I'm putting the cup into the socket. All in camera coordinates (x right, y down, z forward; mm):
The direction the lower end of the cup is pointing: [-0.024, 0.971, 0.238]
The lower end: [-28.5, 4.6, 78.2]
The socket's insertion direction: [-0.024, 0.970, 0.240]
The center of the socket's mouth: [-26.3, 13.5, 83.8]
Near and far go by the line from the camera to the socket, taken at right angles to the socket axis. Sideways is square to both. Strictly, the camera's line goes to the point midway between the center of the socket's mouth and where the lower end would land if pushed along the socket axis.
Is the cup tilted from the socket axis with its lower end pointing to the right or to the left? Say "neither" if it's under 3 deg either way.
neither

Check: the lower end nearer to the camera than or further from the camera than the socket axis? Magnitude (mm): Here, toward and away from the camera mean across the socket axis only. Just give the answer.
2.3 mm nearer

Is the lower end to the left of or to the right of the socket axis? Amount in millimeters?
3.4 mm left

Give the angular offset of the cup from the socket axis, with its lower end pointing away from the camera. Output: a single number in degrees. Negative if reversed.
0
